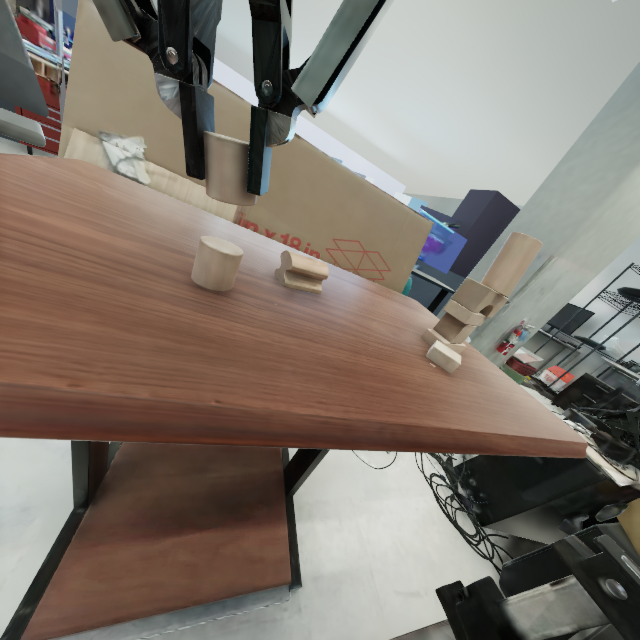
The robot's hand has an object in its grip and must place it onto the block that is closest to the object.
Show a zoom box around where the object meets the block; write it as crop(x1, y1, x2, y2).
crop(120, 110, 300, 290)
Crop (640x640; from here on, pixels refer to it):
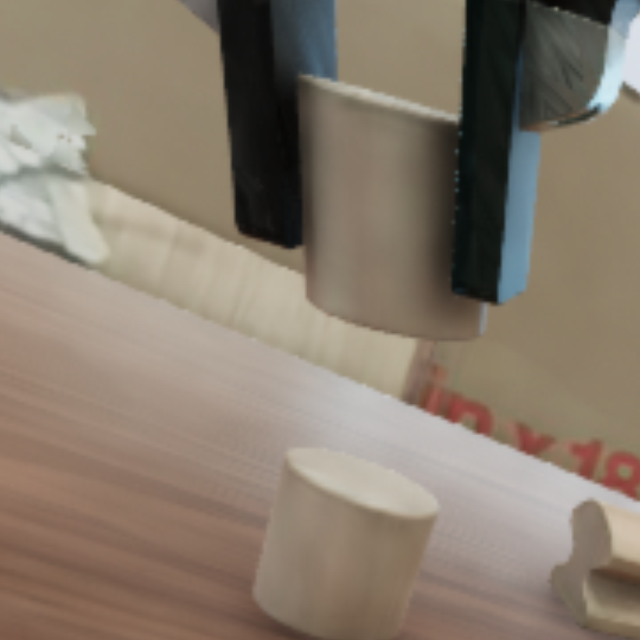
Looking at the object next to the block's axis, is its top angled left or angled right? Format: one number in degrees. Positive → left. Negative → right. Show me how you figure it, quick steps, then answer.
Lower end at [398, 316]
30 mm back along its center line: [401, 102]
If it were straight, that would be at [448, 122]
The difference has a component of 51.8 px left
At about 7.56 px/mm, that's 51.8 / 7.56 = 6.9 mm
Its top leans asin(6.9 / 30) = 13° that way, so its lower end points right
=> 13
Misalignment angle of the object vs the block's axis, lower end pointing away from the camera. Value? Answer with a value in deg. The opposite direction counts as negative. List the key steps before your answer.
If it were straight, the object would be seen about 83° from end-on
It's seen about 78° from end-on
Its top leans 83 - 78 = 5° towards the camera, so its lower end points away from the camera
=> 5
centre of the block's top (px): [366, 480]
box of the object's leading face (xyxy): [306, 290, 483, 342]
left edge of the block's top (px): [284, 451]
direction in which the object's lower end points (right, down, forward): [-0.24, 0.78, 0.58]
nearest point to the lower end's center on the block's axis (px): [409, 316]
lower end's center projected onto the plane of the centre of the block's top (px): [354, 484]
